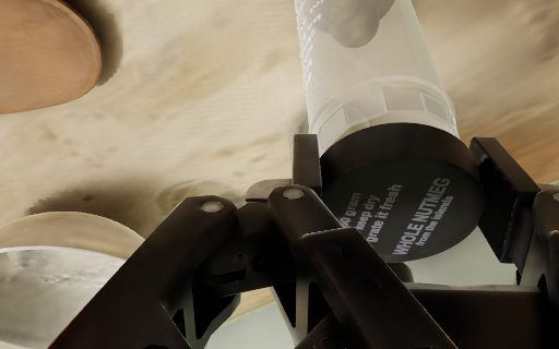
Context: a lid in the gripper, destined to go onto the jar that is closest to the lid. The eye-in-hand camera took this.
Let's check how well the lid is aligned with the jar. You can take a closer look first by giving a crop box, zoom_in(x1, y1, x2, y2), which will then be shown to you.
zoom_in(280, 70, 540, 330)
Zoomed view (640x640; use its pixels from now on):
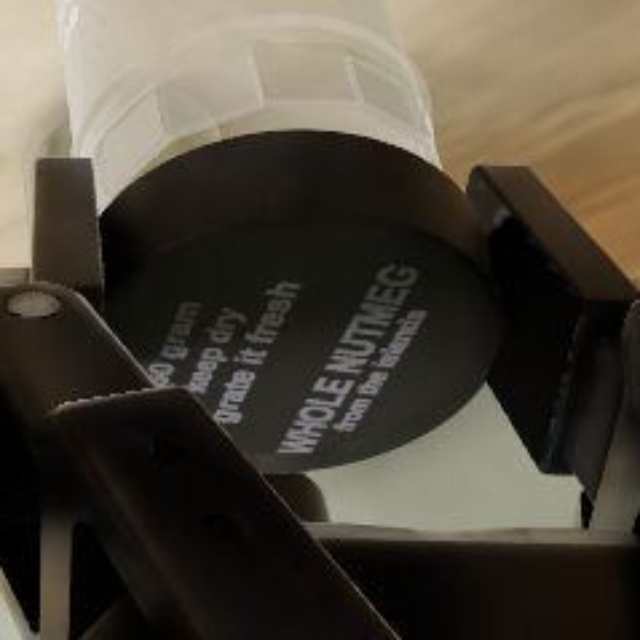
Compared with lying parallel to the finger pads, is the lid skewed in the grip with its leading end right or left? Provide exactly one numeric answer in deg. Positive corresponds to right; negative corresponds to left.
1
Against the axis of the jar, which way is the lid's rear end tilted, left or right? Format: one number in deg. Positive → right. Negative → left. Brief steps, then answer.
Leading end at (276, 276)
10 mm back along its center line: (284, 338)
If it were straight, that would be at (293, 340)
The difference has a component of 8.2 px left
At about 8.43 px/mm, that's 8.2 / 8.43 = 1.0 mm
Its rear end leans asin(1.0 / 10) = 6° that way, so its leading end points right
=> -6
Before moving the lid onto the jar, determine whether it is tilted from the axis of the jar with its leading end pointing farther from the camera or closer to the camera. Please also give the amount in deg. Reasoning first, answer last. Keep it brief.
If it were straight, the lid would be seen about 53° from end-on
It's seen about 49° from end-on
Its rear end leans 53 - 49 = 4° closer to the camera, so its leading end points farther from the camera
=> Farther, 4 degrees
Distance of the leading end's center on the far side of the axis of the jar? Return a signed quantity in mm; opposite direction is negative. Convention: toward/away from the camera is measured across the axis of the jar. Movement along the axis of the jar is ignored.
6.2
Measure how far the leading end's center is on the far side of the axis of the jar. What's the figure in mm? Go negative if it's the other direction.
6.2
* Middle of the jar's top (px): (267, 229)
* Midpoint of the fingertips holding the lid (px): (267, 223)
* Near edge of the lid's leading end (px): (239, 133)
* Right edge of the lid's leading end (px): (487, 238)
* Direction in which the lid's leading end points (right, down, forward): [0.04, -0.74, 0.67]
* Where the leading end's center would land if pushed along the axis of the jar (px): (271, 259)
